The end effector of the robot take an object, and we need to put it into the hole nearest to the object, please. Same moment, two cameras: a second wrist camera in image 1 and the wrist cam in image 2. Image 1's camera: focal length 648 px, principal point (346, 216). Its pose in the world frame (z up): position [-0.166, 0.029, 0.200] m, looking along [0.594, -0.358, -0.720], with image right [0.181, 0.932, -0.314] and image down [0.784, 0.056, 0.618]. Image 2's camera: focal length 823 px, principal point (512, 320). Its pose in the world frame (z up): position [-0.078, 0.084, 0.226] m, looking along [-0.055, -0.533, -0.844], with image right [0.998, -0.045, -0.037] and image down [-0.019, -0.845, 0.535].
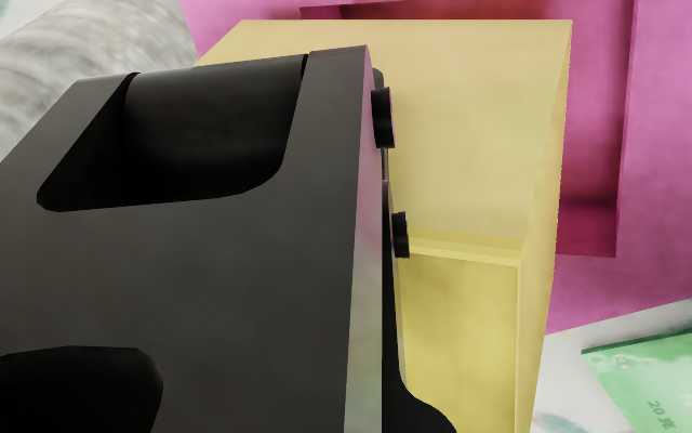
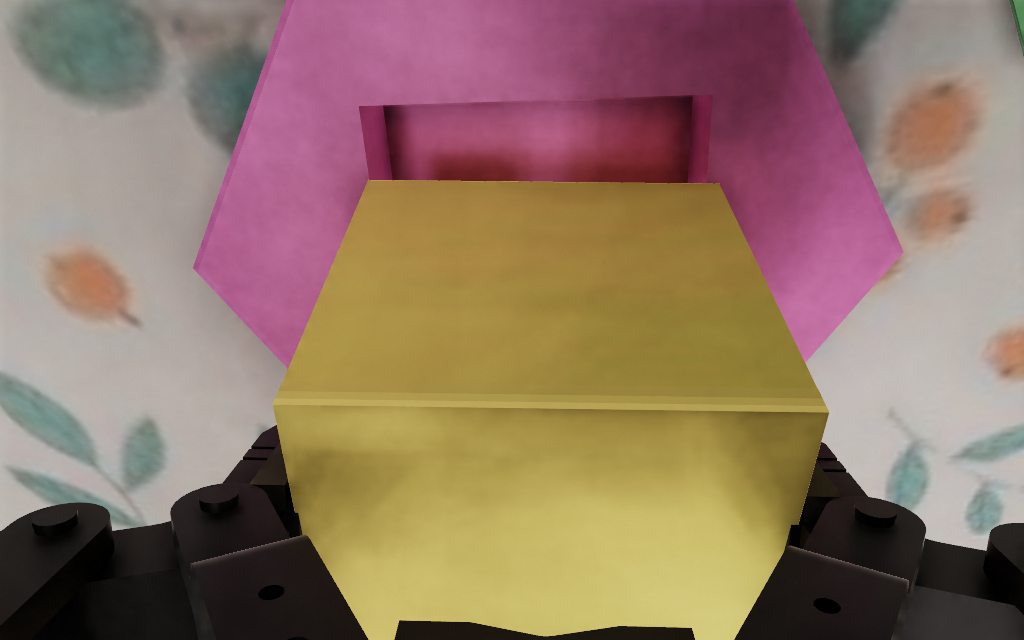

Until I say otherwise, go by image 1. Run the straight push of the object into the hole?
Not yet. Twist the object 2° anticlockwise, as seen from its back end. Shift the object 11.6 mm to the right and 5.1 mm nearer to the camera. Then slide it straight in.
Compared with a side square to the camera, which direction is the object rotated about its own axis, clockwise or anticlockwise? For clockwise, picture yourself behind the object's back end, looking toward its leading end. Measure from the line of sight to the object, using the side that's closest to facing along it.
anticlockwise
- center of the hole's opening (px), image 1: (465, 139)
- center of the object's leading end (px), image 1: (406, 159)
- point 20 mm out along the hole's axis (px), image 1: (449, 188)
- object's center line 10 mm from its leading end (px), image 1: (394, 183)
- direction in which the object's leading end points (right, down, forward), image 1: [0.33, -0.62, 0.71]
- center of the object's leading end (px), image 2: (541, 332)
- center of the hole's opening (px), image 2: (539, 261)
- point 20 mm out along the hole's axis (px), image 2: (538, 308)
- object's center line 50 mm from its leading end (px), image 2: (540, 499)
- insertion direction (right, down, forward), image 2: [0.04, -0.53, 0.84]
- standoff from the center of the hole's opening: 9.0 mm
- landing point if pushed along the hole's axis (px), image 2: (541, 310)
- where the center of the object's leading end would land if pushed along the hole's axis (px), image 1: (415, 139)
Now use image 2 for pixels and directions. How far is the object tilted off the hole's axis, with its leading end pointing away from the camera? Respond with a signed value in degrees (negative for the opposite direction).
-1
